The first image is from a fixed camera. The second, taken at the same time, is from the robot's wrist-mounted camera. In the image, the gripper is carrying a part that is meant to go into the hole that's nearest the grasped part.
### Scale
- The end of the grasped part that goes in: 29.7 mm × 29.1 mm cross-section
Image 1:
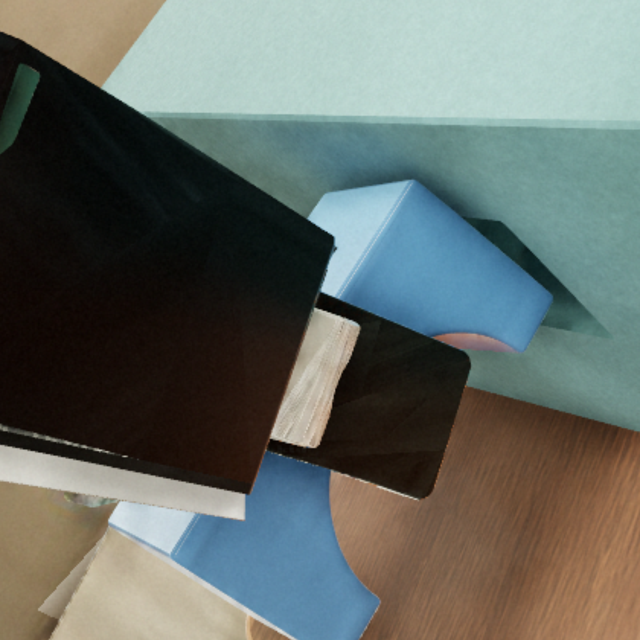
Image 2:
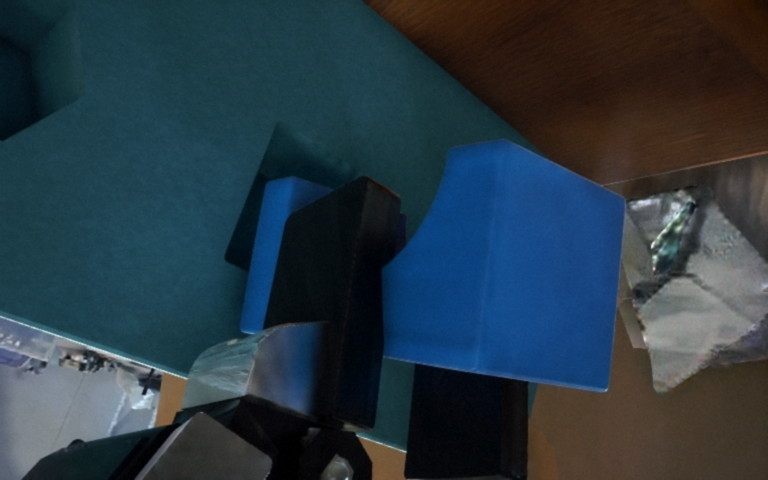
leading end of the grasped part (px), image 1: [437, 241]
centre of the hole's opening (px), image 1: [493, 272]
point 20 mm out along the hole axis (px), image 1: [428, 381]
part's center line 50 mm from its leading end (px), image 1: [261, 529]
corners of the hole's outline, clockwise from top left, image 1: [373, 206], [502, 221], [616, 340], [485, 314]
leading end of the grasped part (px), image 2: [313, 269]
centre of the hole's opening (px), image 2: [311, 220]
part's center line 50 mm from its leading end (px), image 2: [502, 270]
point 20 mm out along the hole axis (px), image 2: [371, 214]
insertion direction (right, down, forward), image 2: [-0.64, 0.03, 0.77]
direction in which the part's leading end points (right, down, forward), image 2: [-0.63, 0.03, 0.77]
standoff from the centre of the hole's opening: 1.4 mm
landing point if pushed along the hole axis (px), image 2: [309, 269]
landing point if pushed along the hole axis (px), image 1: [441, 234]

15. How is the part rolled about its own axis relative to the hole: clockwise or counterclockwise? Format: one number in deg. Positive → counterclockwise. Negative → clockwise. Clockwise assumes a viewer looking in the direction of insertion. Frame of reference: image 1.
11

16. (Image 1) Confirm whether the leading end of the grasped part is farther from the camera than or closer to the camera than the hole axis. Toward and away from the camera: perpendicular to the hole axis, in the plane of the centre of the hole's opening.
closer

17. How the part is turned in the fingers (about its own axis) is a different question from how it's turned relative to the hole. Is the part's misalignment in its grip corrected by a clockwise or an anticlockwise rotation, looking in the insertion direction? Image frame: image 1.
Clockwise

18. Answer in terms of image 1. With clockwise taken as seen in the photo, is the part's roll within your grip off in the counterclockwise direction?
Yes

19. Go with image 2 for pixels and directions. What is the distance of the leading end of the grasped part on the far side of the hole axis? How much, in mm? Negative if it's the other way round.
-0.8

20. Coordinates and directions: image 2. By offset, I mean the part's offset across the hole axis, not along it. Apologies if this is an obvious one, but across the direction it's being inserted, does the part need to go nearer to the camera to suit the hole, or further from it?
further
